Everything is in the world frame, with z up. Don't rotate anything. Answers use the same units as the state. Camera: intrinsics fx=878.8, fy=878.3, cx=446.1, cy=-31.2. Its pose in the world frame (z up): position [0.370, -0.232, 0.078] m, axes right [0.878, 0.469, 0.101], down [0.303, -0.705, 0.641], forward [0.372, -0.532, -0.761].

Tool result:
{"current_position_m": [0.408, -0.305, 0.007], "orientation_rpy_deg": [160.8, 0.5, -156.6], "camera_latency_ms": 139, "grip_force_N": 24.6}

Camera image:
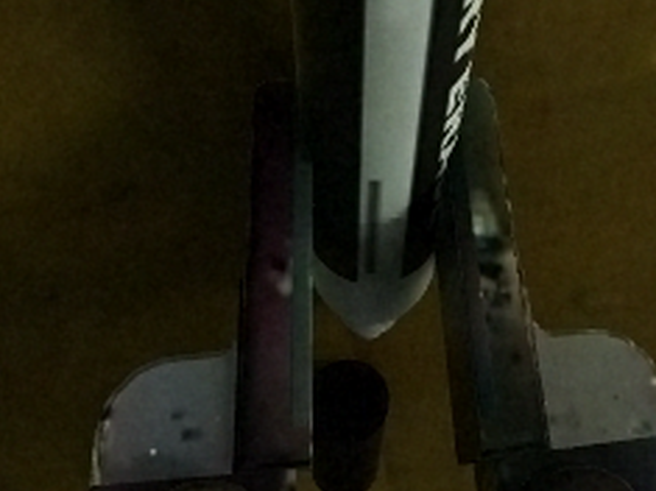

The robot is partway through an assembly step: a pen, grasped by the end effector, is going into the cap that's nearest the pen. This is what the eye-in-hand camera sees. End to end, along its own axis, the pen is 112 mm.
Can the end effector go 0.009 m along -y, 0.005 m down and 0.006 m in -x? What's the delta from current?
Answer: [-0.006, -0.009, -0.005]
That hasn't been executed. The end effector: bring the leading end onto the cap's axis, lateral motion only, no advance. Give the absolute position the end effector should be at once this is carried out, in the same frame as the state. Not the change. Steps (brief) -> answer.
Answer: Now at [0.408, -0.305, 0.007]
Move by [-0.003, -0.001, 0.002]
x: 0.408 - 0.003 = 0.405
y: -0.305 - 0.001 = -0.306
z: 0.007 + 0.002 = 0.009
Final answer: [0.405, -0.306, 0.009]
